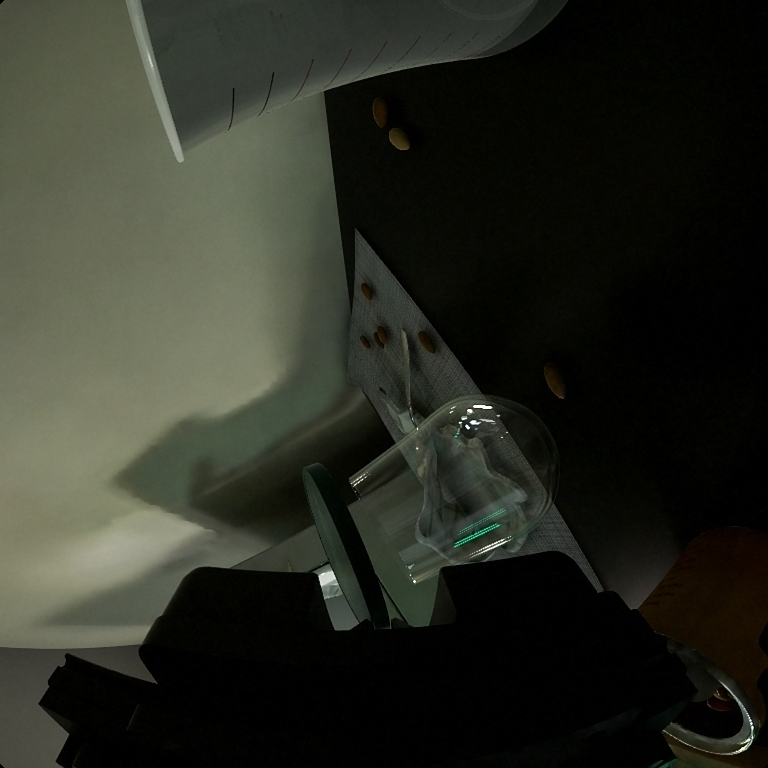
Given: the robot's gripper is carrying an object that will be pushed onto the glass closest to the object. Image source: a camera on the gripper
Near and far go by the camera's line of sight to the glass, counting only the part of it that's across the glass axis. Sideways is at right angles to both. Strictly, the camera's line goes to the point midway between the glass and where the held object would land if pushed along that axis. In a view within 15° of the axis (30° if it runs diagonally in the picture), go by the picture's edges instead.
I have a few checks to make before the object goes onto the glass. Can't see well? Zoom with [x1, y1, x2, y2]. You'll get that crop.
[180, 350, 450, 620]
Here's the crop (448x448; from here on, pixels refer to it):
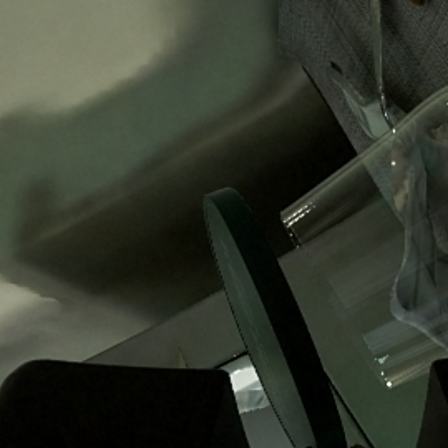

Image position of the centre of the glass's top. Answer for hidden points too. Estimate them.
(332, 302)

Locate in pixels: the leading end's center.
(279, 332)

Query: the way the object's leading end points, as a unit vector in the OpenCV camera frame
[0.90, -0.25, 0.37]

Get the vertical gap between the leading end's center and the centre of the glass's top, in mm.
18.6 mm

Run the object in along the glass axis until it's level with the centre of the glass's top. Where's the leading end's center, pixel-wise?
(336, 299)

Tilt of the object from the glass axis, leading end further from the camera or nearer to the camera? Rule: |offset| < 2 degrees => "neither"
Further

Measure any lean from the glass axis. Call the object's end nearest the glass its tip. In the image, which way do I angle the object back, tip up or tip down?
Tip up

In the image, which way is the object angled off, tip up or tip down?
Tip down
